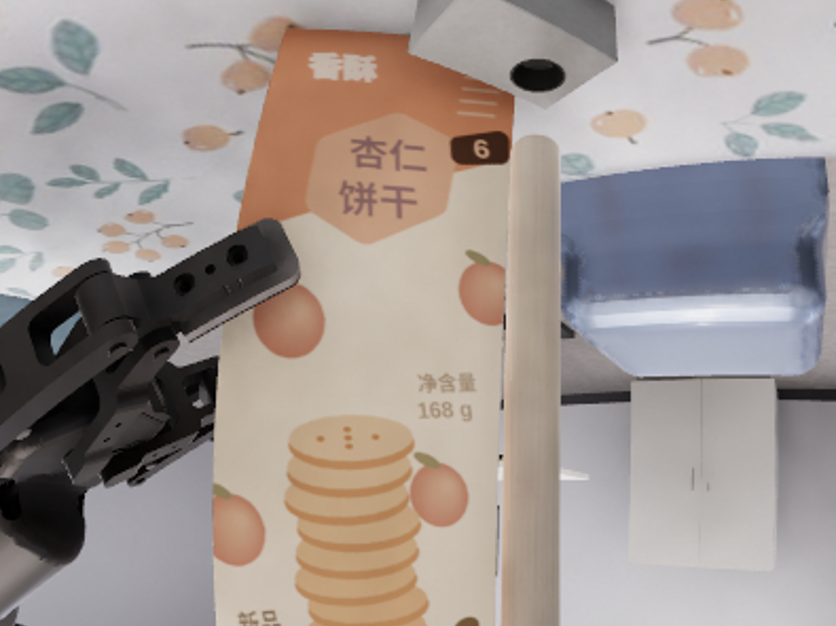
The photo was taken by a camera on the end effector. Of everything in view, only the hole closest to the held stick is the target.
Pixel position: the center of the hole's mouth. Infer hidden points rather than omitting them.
[537, 76]
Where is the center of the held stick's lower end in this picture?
[535, 143]
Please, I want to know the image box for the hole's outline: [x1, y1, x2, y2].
[512, 60, 563, 91]
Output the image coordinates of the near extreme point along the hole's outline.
[538, 60]
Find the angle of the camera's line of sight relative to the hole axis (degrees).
47
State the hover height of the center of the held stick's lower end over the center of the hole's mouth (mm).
35
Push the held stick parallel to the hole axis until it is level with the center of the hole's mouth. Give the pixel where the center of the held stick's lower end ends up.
[538, 69]
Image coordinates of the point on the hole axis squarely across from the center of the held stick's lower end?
[535, 149]
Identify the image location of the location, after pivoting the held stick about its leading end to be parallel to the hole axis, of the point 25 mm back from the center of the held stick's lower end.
[533, 206]
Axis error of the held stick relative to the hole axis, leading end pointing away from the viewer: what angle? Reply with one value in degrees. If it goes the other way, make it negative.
6
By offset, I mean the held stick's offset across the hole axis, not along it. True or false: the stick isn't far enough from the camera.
True
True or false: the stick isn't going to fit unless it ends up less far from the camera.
False
